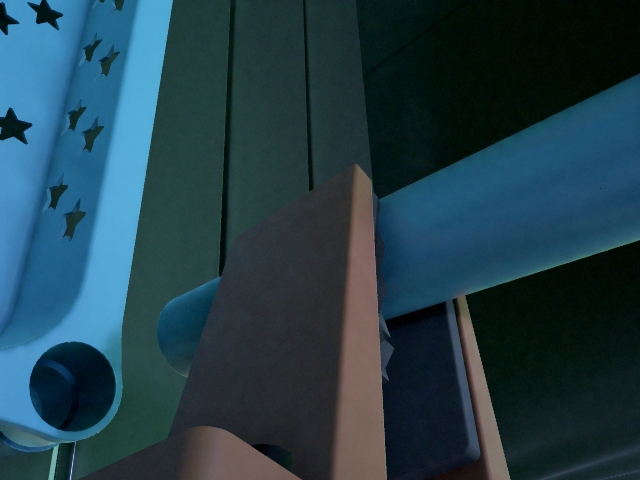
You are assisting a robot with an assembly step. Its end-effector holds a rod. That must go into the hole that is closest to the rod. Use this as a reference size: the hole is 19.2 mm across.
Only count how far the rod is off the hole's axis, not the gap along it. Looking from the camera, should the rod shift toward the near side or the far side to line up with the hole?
Near side

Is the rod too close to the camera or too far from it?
Too far

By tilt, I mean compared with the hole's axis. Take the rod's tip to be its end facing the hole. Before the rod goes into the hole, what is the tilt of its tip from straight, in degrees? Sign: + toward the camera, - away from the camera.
+6°
